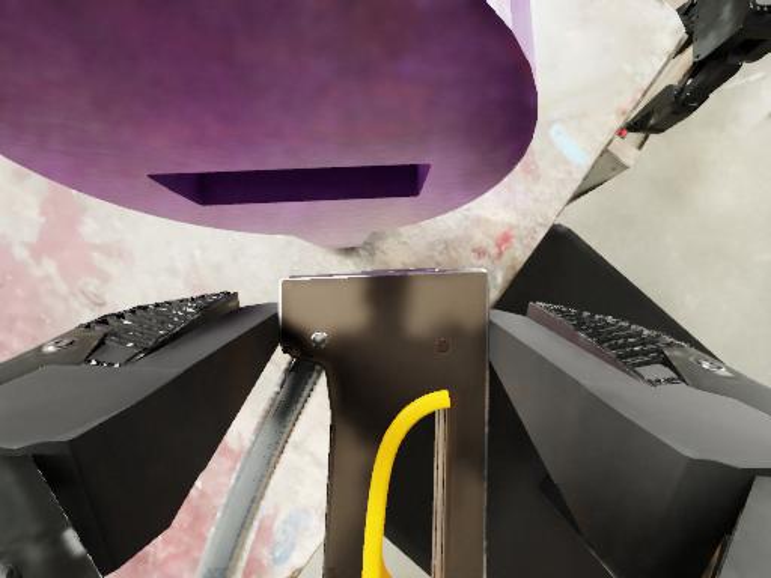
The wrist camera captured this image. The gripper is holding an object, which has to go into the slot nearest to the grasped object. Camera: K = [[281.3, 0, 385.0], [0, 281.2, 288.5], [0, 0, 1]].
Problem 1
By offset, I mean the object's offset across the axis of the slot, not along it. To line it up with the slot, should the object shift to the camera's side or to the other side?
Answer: the camera's side
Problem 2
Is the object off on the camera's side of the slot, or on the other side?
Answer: the other side
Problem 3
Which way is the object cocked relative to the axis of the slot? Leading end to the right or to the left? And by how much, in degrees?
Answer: right, 1.0°
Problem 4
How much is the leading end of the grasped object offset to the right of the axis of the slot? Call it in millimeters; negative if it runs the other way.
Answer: 28.5
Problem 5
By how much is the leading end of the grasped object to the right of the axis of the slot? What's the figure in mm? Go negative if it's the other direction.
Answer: 28.5
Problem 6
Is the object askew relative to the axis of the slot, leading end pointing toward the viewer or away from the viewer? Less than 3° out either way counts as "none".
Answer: none
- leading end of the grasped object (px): (383, 271)
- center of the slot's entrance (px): (301, 187)
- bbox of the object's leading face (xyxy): [285, 264, 481, 277]
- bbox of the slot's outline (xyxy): [141, 163, 432, 205]
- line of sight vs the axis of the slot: 67.5°
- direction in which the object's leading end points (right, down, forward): [-0.04, -1.00, 0.07]
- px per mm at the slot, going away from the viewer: 1.3
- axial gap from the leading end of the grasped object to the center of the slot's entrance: 27.3 mm
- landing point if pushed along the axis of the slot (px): (380, 205)
